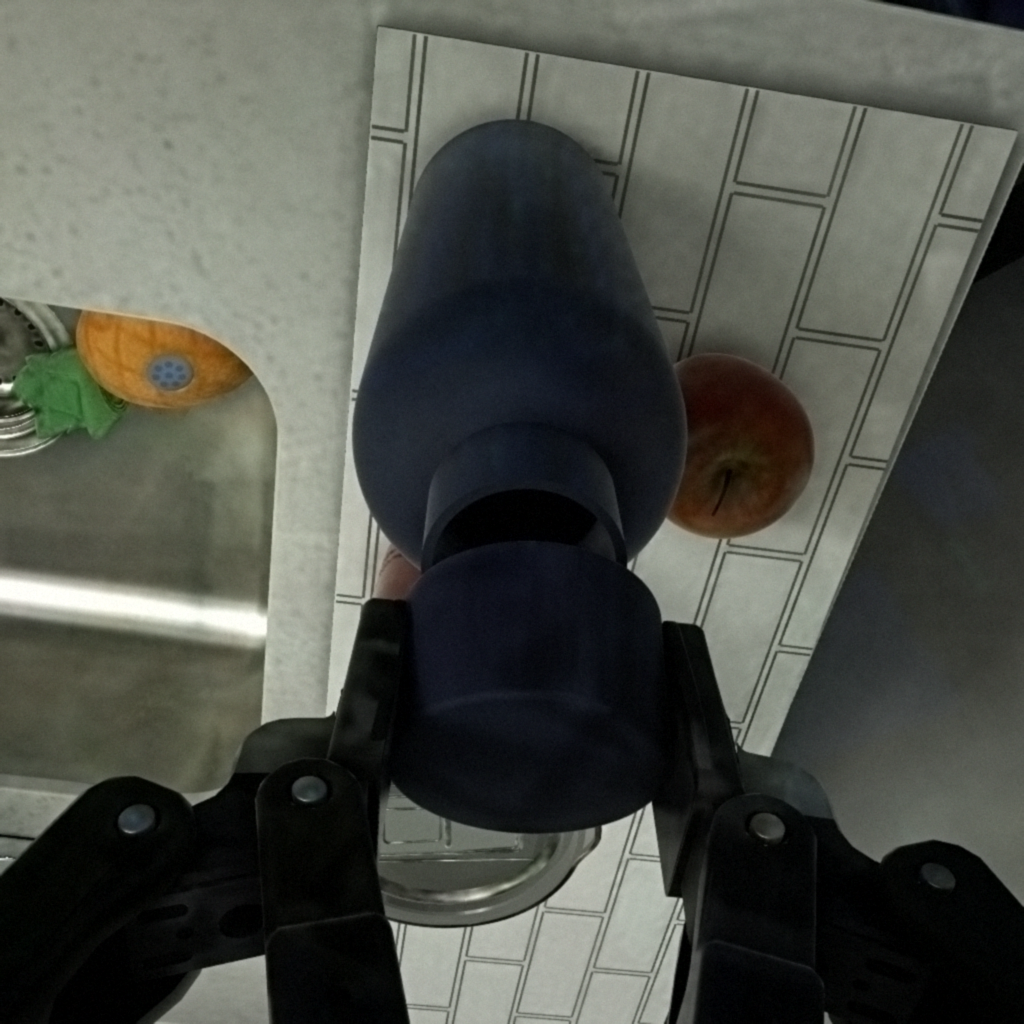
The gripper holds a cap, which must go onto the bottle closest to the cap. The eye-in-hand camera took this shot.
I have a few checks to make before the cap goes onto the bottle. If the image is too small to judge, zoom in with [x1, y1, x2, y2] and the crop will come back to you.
[290, 380, 810, 900]
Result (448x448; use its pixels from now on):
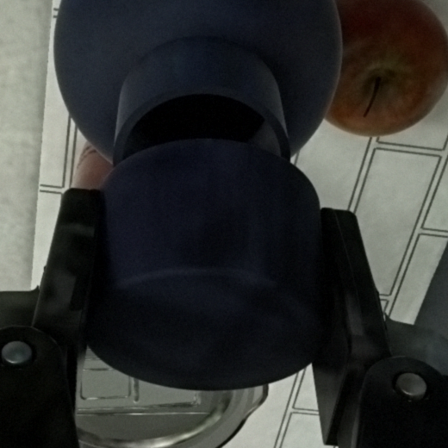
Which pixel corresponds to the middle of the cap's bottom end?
x=207, y=207
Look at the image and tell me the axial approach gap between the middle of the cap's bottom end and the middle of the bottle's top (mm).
14.6 mm
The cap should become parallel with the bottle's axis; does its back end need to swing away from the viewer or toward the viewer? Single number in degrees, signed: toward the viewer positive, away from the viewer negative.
16
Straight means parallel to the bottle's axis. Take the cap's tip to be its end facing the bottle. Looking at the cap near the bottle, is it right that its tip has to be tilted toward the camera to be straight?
No
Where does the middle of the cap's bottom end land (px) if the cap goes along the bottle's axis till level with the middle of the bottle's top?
x=205, y=163
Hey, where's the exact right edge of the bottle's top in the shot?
x=291, y=158
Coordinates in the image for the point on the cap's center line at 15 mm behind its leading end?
x=205, y=276
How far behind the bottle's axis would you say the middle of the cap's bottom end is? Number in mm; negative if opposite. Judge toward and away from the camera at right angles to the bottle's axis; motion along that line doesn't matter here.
0.5
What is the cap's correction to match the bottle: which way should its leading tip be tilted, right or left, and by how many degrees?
Left, 3 degrees
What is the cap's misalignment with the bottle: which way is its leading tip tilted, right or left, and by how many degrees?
Right, 3 degrees
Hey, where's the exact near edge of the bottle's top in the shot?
x=198, y=84
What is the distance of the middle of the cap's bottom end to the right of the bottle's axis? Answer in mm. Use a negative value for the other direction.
0.8
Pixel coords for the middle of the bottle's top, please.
x=201, y=162
